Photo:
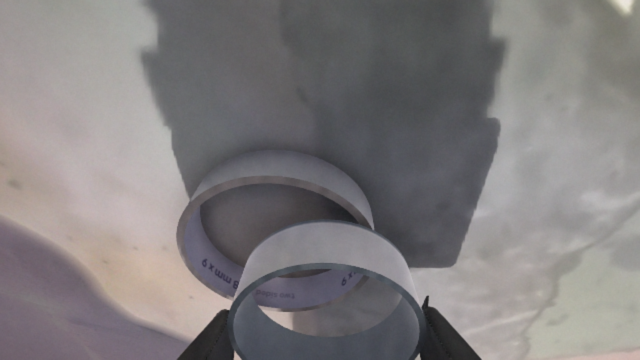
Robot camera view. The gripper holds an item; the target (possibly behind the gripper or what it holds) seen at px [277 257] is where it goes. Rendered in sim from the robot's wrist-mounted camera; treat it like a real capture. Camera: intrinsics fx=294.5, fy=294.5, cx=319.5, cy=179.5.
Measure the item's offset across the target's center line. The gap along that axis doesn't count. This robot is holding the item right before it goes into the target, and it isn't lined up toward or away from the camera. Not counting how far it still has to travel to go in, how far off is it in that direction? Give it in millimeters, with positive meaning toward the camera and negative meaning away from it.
-6 mm

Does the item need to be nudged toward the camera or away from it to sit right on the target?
Toward it

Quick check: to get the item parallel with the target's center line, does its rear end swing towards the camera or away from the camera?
Away

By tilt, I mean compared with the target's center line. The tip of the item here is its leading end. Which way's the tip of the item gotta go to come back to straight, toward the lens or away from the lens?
Toward

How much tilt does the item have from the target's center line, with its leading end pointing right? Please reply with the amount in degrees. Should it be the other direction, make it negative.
1
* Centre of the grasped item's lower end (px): (326, 286)
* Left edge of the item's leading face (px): (243, 279)
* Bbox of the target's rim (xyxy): [184, 183, 369, 308]
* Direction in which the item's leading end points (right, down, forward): [0.03, -0.46, 0.89]
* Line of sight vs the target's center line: 51 degrees
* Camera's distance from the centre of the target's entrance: 11.3 cm
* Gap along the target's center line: 6 mm
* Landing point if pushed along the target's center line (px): (326, 272)
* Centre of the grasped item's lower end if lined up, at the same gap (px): (275, 271)
